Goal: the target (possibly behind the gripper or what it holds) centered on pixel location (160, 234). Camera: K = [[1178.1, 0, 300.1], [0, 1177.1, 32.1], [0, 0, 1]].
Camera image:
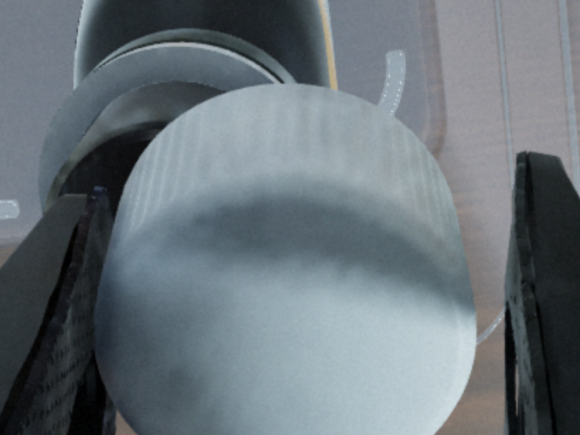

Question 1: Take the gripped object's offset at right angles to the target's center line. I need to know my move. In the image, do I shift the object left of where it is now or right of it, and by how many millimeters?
Left of it, 11.1 mm
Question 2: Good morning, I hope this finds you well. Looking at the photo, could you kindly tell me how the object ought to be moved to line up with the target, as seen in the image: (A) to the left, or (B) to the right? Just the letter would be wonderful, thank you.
A
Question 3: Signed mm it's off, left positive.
-11.1 mm
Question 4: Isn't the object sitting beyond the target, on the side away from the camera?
No
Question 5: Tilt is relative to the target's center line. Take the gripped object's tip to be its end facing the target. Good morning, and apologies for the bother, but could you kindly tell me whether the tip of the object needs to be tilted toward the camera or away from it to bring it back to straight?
Away
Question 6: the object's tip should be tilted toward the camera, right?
no
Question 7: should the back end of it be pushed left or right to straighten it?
left
